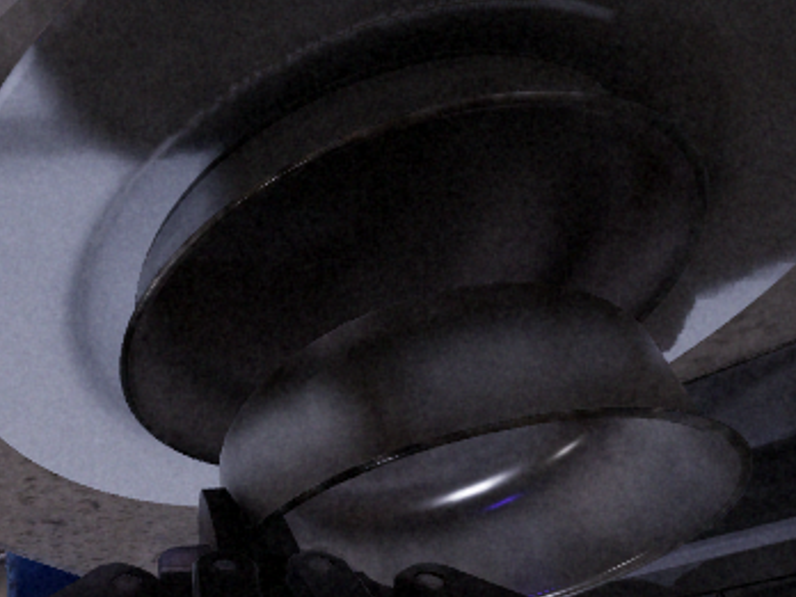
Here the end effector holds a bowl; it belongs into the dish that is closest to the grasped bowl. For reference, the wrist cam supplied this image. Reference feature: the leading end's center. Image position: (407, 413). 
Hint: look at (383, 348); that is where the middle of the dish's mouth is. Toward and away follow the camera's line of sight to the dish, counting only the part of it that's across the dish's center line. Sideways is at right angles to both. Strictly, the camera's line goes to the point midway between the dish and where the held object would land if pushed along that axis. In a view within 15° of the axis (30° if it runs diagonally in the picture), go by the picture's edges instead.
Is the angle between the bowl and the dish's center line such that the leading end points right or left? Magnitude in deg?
Left, 1 degree
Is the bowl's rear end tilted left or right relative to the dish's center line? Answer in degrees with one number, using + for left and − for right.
-1
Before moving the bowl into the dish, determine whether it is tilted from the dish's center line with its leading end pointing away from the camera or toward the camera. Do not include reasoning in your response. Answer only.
Away
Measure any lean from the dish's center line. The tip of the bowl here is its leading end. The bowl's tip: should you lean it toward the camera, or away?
toward
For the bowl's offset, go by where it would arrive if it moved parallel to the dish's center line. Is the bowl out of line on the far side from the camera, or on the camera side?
On the far side from the camera, 16.6 mm.
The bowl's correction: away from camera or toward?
Toward the camera.
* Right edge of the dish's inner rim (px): (688, 237)
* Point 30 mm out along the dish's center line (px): (416, 452)
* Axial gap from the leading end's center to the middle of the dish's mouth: 11.1 mm
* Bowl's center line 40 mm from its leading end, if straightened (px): (453, 554)
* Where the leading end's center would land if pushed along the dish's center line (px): (396, 379)
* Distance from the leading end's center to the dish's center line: 16.6 mm
